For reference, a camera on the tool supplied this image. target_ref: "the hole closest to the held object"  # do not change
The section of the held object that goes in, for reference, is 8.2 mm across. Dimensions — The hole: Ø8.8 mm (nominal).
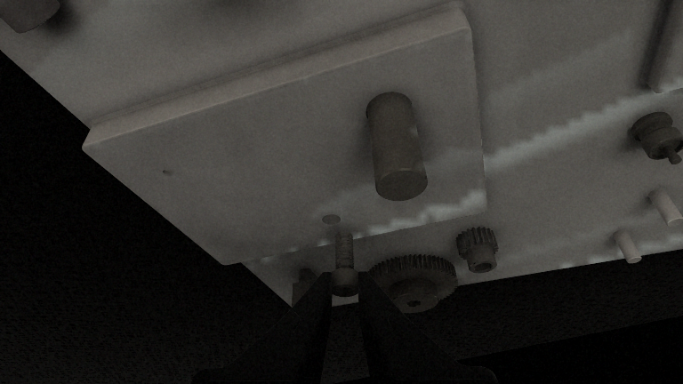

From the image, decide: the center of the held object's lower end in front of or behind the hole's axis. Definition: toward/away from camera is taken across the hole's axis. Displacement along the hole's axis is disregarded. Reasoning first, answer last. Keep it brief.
Leading end at [344, 236], hole at [331, 219]
Gap along the axis ≈ 11.4 mm
Pushed straight in, it lands at [343, 216]
Its miss has a component of 3.3 px toward the viewer
Scale that way ≈ 1.15 px/mm
Offset = 3.3 / 1.15 = 2.9 mm
=> in front
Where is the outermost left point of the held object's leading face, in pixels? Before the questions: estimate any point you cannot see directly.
[335, 236]
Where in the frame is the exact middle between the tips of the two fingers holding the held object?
[347, 277]
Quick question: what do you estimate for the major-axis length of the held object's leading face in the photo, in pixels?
17 px
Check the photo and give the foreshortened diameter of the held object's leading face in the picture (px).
9 px
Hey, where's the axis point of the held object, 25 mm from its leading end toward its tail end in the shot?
[345, 284]
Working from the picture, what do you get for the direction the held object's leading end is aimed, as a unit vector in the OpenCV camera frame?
[-0.01, -0.77, 0.63]
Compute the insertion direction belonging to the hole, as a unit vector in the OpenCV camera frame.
[-0.03, -0.78, 0.62]
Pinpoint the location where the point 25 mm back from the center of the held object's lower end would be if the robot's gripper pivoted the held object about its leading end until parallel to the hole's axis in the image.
[346, 284]
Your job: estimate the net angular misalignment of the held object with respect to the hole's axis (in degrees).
2°
